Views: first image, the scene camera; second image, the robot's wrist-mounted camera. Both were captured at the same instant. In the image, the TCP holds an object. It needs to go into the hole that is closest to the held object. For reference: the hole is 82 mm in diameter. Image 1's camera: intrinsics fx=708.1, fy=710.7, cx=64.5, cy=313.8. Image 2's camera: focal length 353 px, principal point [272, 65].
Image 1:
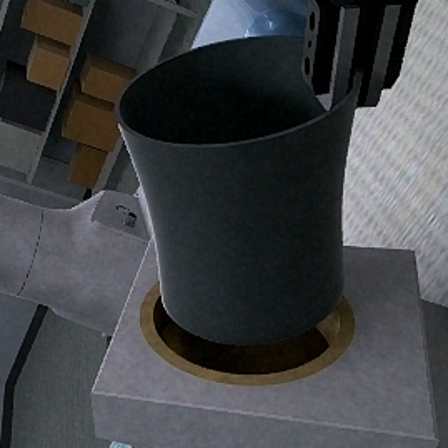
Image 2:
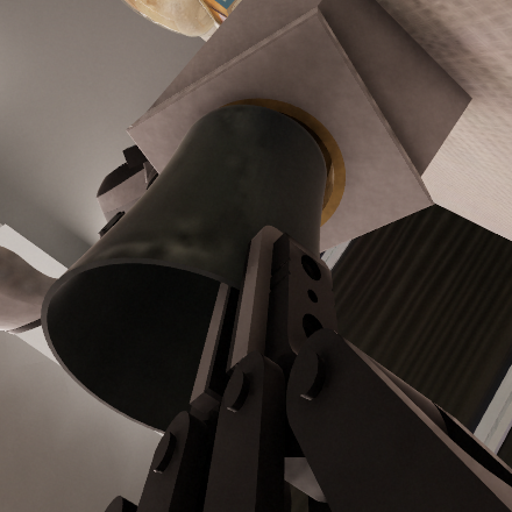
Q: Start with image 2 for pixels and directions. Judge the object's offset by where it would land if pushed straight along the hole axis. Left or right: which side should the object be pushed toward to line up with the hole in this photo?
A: right

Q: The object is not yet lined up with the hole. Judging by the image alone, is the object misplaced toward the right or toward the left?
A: Toward the left

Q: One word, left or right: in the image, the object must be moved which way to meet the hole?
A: right

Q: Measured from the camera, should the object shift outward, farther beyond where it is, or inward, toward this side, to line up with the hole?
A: Outward

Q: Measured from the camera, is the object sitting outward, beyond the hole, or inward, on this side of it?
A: Inward

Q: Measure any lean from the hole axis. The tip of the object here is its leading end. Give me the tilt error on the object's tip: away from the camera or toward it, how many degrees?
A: Toward the camera, 8°

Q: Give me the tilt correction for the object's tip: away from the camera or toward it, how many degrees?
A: Away from the camera, 8°

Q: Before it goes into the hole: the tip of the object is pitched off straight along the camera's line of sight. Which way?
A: Toward the lens
